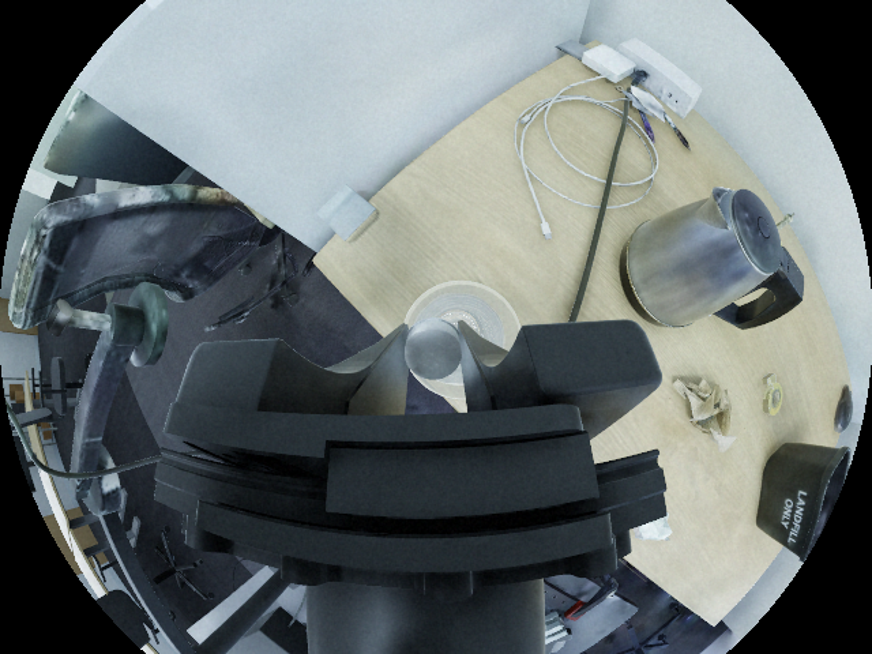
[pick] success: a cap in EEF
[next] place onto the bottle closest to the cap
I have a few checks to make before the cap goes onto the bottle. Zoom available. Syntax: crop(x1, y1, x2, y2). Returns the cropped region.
crop(360, 270, 500, 410)
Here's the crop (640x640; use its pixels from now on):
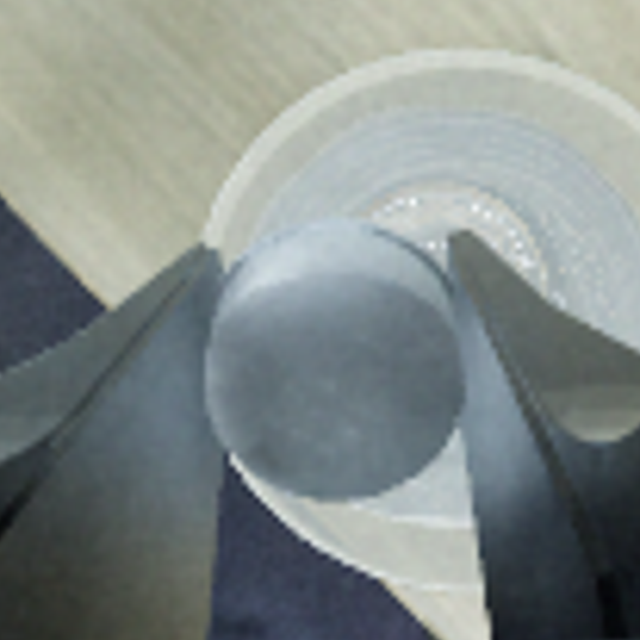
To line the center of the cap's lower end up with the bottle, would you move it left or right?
Right
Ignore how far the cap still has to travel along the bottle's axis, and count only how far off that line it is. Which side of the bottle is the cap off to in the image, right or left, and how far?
Left, 10.4 mm
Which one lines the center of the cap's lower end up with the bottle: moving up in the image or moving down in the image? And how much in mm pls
6.2 mm up
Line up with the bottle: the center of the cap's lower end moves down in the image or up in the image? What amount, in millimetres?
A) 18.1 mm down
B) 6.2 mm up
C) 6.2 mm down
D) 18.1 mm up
B
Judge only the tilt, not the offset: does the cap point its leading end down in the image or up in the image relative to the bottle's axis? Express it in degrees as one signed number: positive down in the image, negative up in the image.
-25
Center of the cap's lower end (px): [336, 343]
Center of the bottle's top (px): [436, 290]
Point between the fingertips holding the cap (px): [325, 264]
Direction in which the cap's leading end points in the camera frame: [0.02, -0.35, 0.94]
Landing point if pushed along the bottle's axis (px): [345, 345]
